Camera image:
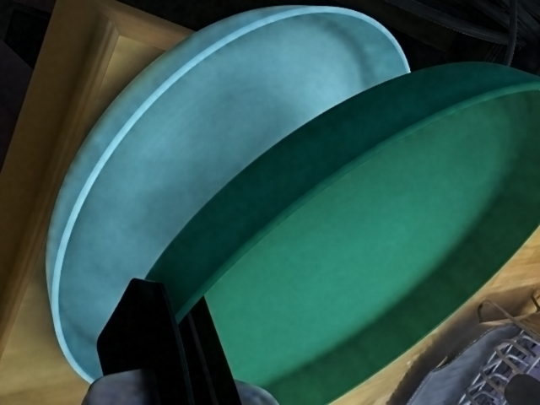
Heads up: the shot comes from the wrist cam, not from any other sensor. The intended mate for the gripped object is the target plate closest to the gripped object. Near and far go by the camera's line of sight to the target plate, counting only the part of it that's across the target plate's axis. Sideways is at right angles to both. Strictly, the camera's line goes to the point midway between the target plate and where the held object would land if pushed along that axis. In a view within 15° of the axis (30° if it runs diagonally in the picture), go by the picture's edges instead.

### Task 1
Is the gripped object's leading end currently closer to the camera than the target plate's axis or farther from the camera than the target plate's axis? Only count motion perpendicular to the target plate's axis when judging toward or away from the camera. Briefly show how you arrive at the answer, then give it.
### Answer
Leading end at (338, 259), target plate at (269, 228)
Gap along the axis ≈ 38.5 mm
Pushed straight in, it lands at (271, 205)
Its miss has a component of 13.0 px closer to the camera
Scale that way ≈ 1.32 px/mm
Offset = 13.0 / 1.32 = 9.8 mm
So: closer
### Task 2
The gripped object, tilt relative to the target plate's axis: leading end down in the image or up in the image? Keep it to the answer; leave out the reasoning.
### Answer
up
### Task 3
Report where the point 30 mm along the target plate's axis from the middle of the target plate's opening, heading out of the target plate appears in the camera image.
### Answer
(318, 270)
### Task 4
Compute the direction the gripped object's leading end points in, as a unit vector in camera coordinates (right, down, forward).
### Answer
[-0.51, -0.69, 0.52]
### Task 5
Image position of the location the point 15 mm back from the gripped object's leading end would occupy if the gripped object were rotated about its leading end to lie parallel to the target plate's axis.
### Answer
(368, 284)
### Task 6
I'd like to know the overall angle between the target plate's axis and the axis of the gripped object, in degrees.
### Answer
12
